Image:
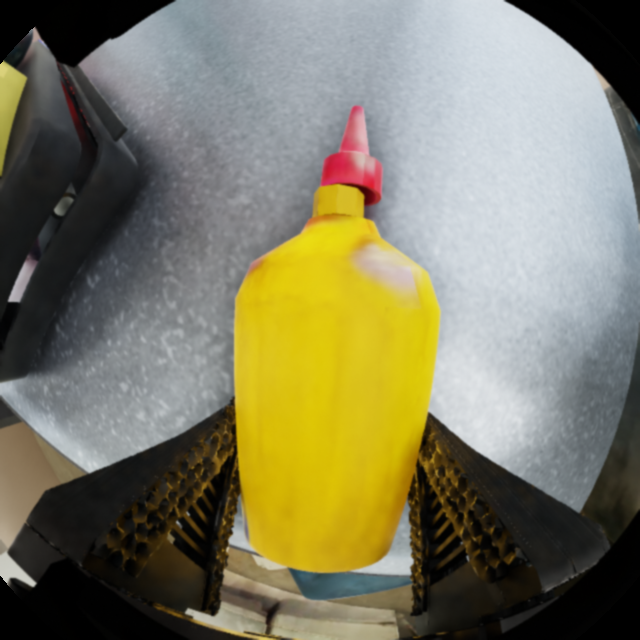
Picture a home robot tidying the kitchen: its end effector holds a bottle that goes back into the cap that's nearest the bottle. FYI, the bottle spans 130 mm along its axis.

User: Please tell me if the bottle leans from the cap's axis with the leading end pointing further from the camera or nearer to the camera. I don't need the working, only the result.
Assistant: Nearer
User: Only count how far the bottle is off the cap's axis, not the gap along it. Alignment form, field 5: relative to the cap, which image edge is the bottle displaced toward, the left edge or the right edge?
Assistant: Left edge
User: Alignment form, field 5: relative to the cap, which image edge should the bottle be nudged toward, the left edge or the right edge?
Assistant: Right edge
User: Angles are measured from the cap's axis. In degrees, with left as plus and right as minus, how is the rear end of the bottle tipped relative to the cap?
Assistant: -3°
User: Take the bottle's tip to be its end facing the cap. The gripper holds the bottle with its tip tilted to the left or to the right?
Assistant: The tip is tilted to the left.
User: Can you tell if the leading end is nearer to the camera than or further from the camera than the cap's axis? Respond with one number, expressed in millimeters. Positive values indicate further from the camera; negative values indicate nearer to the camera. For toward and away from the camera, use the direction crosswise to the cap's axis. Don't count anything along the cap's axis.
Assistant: -2.9
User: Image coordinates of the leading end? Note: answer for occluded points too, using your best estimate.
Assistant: (339, 194)
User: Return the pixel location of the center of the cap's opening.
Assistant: (350, 195)
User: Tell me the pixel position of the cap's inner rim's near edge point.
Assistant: (352, 183)
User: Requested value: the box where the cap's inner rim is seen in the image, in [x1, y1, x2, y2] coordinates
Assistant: [324, 183, 376, 205]
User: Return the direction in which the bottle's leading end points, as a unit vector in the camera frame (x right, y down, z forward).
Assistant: [0.07, -1.00, -0.05]
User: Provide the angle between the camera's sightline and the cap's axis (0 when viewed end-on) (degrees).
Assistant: 66
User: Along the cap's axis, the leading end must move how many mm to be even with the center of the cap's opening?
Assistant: 1.4 mm
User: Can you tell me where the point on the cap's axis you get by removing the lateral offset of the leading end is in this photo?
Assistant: (349, 199)
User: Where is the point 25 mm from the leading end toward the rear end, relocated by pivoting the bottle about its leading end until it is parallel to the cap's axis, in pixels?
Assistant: (329, 272)
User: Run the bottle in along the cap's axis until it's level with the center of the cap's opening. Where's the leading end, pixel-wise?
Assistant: (339, 190)
